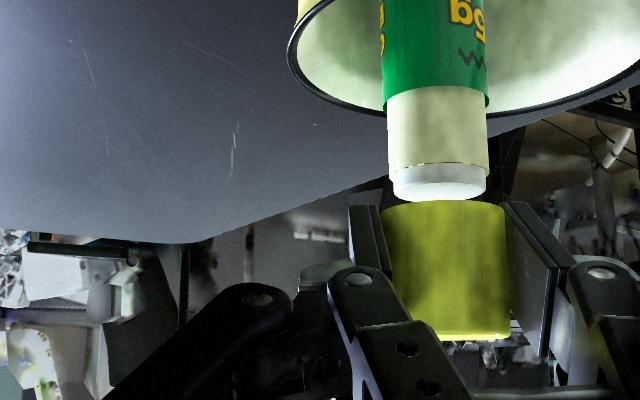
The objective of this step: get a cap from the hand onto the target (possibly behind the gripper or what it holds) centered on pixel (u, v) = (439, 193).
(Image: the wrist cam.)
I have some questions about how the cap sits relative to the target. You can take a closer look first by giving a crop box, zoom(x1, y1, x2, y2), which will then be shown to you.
zoom(270, 40, 630, 400)
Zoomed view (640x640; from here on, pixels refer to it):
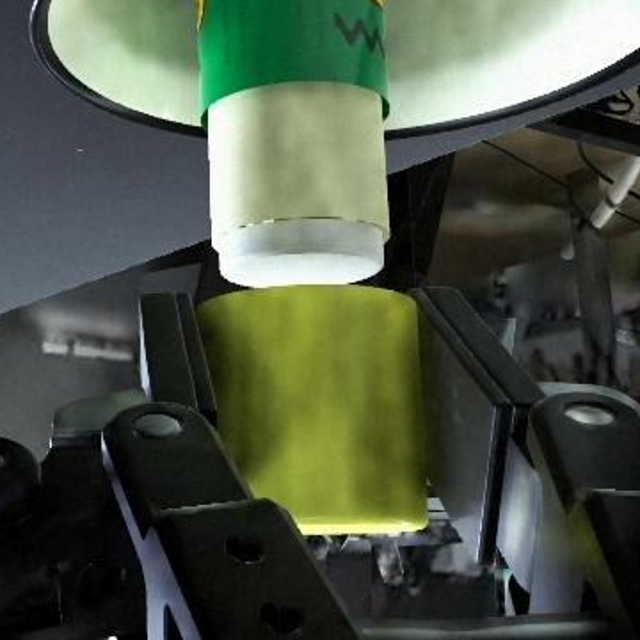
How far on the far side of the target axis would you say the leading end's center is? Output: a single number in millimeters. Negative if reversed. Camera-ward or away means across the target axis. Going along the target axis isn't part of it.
-17
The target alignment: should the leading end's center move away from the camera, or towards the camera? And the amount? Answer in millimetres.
Away, 17 mm
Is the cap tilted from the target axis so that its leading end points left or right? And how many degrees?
0 degrees
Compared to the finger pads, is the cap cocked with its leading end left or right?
Right
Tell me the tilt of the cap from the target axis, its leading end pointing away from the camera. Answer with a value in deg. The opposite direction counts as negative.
1
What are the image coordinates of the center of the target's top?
(301, 272)
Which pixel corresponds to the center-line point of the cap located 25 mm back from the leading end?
(310, 493)
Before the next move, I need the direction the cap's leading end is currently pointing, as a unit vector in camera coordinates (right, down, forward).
[0.00, -0.97, 0.24]
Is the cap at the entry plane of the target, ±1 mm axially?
No
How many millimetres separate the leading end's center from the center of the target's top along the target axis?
9 mm
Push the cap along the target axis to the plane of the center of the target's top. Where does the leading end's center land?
(300, 244)
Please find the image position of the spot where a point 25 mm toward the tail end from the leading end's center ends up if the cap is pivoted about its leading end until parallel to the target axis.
(310, 493)
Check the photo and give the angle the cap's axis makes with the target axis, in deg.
1 degree
